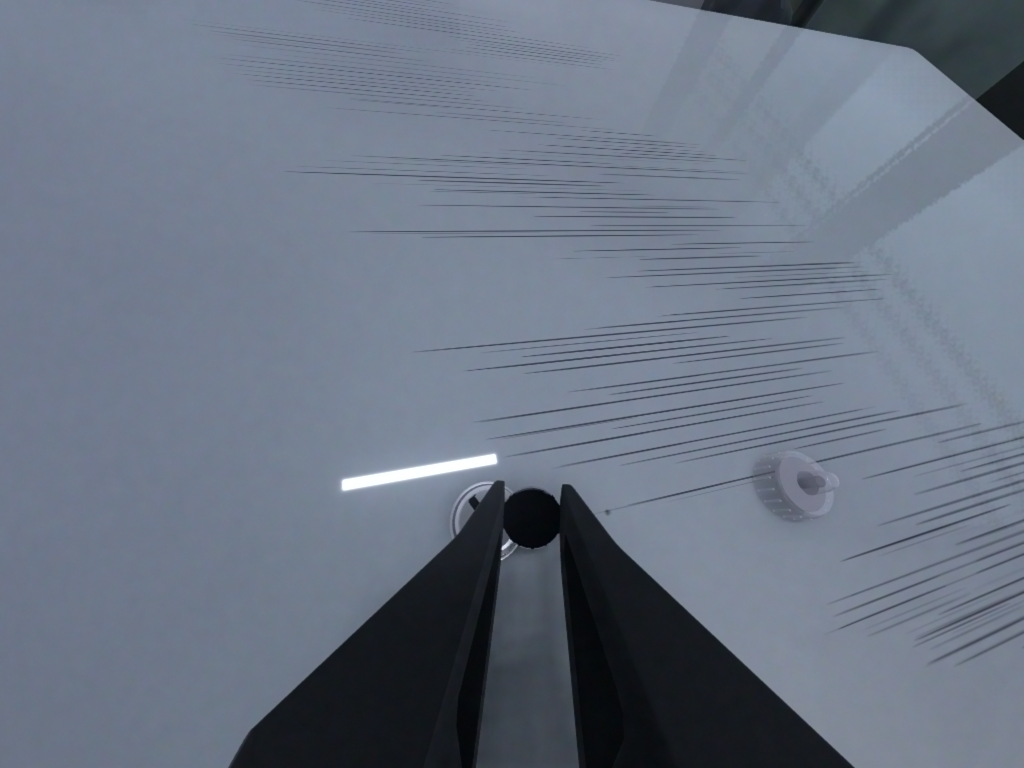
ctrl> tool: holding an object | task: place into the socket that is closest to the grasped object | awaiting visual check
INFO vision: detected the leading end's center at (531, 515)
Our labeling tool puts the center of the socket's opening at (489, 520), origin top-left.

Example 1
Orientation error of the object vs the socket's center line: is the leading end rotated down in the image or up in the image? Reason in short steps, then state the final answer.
Leading end at (531, 515)
10 mm back along its center line: (532, 527)
If it were straight, that would be at (538, 514)
The difference has a component of 13.1 px down in the image
At about 3.55 px/mm, that's 13.1 / 3.55 = 3.7 mm
Its tail end leans asin(3.7 / 10) = 22° that way, so its leading end points up in the image
So: Up
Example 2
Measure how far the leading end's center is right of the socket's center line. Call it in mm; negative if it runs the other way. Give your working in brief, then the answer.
Leading end at (531, 515), socket at (489, 520)
Gap along the axis ≈ 16.3 mm
Pushed straight in, it lands at (522, 515)
Its miss has a component of 32.6 px right
Scale that way ≈ 2.6 px/mm
Offset = 32.6 / 2.6 = 12.5 mm
So: +12.5
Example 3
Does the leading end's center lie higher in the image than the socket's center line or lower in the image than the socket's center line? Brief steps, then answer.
Leading end at (531, 515), socket at (489, 520)
Gap along the axis ≈ 16.3 mm
Pushed straight in, it lands at (522, 515)
Its miss has a component of 4.9 px up in the image
Scale that way ≈ 2.86 px/mm
Offset = 4.9 / 2.86 = 1.7 mm
So: Higher
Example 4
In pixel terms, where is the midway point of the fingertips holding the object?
(532, 496)
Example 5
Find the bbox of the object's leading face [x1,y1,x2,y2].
[502, 485, 561, 544]
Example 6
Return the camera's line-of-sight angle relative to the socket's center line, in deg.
6
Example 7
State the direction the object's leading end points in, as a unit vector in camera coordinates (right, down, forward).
[0.04, 0.03, 1.00]
